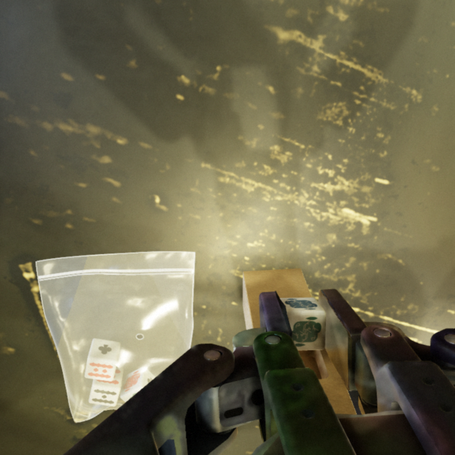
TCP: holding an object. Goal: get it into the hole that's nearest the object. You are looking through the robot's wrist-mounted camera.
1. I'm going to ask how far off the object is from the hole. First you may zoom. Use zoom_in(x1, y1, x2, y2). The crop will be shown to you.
zoom_in(250, 280, 360, 390)
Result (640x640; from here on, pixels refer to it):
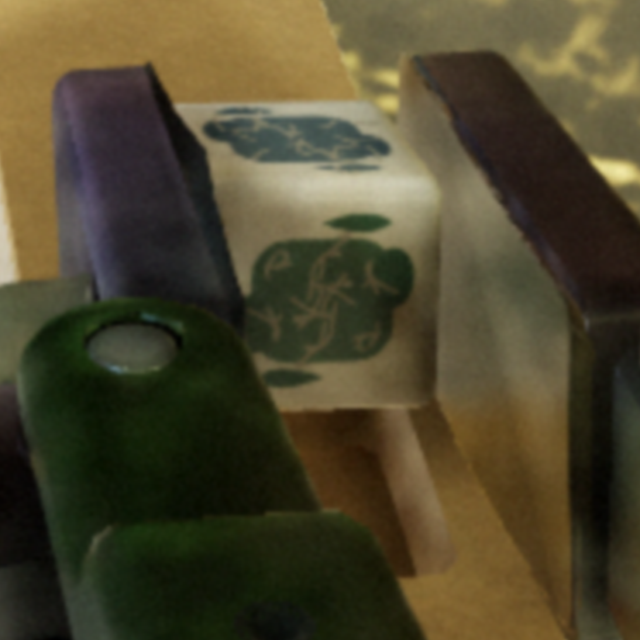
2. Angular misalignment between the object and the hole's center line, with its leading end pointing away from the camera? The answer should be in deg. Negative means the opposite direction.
-19
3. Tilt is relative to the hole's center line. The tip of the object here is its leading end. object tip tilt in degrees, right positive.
3
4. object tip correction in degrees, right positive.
-3
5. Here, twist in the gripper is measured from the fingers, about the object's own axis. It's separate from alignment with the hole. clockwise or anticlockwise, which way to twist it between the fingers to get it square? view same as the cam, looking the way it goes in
clockwise
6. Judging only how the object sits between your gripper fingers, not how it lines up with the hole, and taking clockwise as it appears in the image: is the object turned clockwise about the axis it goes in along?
No
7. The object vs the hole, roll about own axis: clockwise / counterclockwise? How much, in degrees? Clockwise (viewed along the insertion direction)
0°
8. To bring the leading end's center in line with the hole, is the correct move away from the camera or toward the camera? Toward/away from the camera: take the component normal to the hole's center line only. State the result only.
Toward
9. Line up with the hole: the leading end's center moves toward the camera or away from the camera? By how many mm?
Toward, 2 mm
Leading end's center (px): (290, 360)
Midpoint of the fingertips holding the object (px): (283, 192)
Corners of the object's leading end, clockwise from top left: (153, 312), (375, 307), (441, 413), (197, 419)
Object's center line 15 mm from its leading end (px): (299, 151)
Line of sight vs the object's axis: 65°
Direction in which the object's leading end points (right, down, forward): [-0.01, 0.98, 0.18]
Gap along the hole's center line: 8 mm
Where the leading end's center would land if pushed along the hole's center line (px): (283, 443)
